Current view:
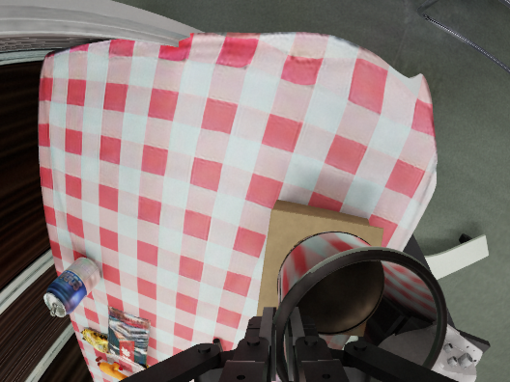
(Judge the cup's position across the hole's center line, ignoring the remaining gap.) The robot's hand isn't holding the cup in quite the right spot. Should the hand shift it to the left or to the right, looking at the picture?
It should shift it to the right.
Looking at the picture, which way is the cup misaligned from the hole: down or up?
Up
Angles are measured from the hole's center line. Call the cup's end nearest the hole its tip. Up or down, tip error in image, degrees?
Up 7°
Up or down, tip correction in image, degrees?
Down 7°
